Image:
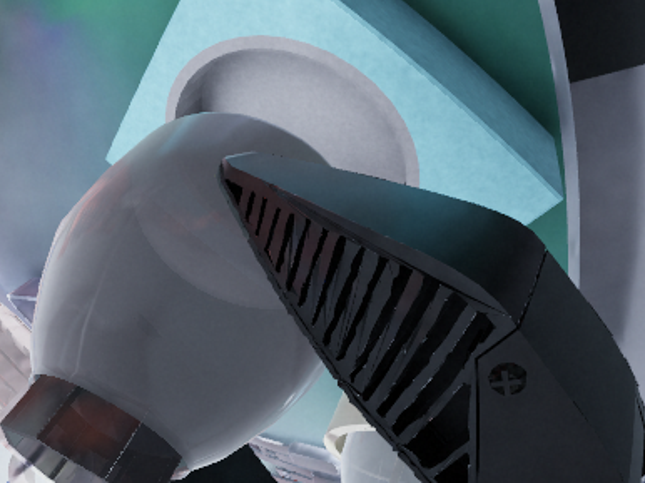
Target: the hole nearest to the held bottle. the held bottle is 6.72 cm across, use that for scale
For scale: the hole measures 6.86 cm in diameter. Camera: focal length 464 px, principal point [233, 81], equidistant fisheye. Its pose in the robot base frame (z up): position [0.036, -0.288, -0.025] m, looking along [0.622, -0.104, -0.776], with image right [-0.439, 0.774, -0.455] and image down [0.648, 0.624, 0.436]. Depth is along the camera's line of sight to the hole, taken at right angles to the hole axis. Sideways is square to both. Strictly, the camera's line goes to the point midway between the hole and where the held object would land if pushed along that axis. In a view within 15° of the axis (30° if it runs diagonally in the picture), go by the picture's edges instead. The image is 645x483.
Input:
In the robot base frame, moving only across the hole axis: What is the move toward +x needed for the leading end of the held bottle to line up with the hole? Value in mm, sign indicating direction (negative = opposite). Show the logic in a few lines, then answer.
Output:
Move to the right ≈ 0.9 mm, along [-0.12, 0.99, 0.00]
Move further from the camera ≈ -13.0 mm, along [0.99, 0.12, 0.00]
x: 0.9 × -0.12 + -13.0 × 0.99 = -13.0 mm
Answer: -13.0
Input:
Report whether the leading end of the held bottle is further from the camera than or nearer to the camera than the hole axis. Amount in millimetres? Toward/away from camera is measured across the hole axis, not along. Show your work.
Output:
Leading end at [238, 221], hole at [280, 165]
Gap along the axis ≈ 14.1 mm
Pushed straight in, it lands at [260, 190]
Its miss has a component of 32.2 px further from the camera
Scale that way ≈ 2.49 px/mm
Offset = 32.2 / 2.49 = 12.9 mm
Answer: further, 12.9 mm
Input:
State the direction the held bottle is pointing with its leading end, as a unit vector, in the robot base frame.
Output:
[0.18, -0.03, -0.98]
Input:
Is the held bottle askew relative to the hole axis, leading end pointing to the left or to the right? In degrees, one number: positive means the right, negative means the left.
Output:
-3
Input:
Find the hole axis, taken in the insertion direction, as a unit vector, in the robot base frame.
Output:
[0.00, 0.00, -1.00]
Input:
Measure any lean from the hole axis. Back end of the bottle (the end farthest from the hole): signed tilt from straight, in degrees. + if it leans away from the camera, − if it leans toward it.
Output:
-10°
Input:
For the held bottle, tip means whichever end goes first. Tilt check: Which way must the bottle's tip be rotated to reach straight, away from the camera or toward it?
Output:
The tip must be rotated 10° toward the camera.
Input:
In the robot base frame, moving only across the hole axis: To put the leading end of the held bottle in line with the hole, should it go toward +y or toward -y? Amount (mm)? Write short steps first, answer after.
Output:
Move to the right ≈ 0.9 mm, along [-0.12, 0.99, 0.00]
Move further from the camera ≈ -13.0 mm, along [0.99, 0.12, 0.00]
y: 0.9 × 0.99 + -13.0 × 0.12 = -0.7 mm
Answer: -y, 0.7 mm
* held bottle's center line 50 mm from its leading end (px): [151, 362]
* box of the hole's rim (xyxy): [174, 48, 406, 255]
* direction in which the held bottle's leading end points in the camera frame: [0.35, -0.33, 0.88]
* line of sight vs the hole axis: 43 degrees
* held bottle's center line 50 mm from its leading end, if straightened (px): [130, 366]
